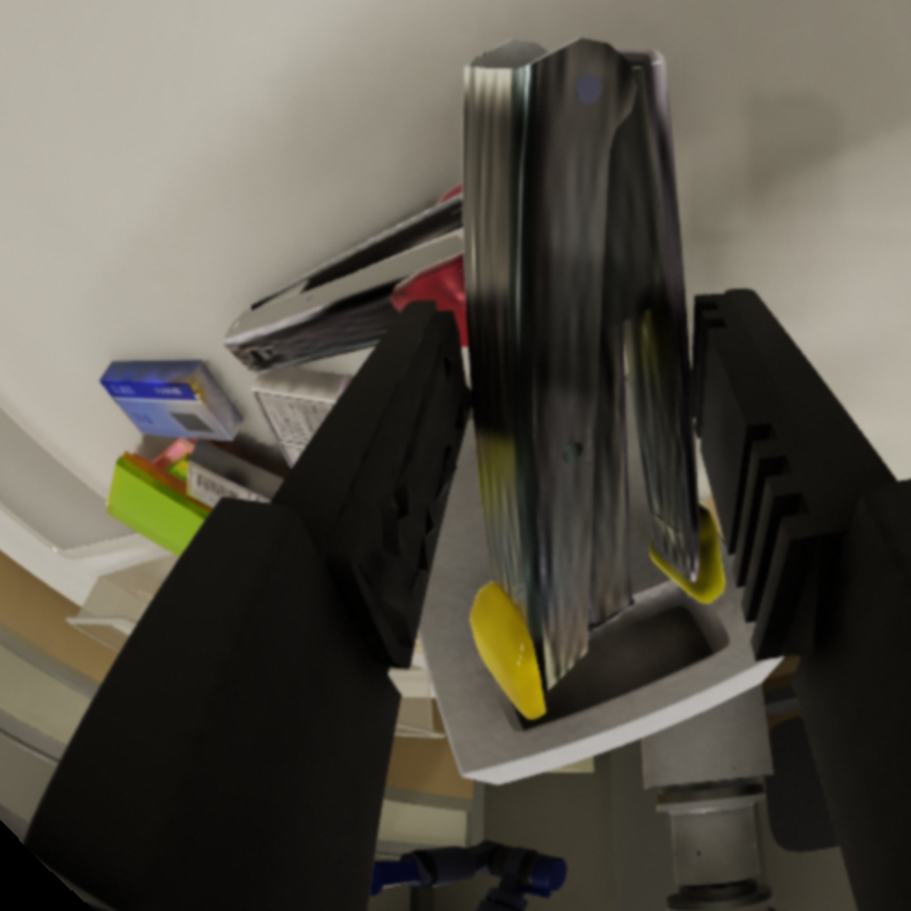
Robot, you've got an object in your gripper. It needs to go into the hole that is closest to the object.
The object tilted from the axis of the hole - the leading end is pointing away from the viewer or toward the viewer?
toward
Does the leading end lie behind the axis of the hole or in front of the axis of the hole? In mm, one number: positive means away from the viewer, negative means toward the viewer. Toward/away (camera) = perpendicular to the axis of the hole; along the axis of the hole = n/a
2.5
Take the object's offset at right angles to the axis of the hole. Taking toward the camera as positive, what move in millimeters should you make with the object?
2.5 mm
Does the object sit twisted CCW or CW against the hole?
It sits twisted 14° CCW.
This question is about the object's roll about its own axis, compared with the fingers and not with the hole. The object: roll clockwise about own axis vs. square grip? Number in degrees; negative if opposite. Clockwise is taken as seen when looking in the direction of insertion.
-33
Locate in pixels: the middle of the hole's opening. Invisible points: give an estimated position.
(607, 652)
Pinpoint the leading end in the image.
(605, 626)
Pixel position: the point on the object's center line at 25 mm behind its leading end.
(597, 542)
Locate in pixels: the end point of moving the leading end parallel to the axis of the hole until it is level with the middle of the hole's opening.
(607, 641)
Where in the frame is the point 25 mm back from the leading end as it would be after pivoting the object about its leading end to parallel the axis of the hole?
(597, 574)
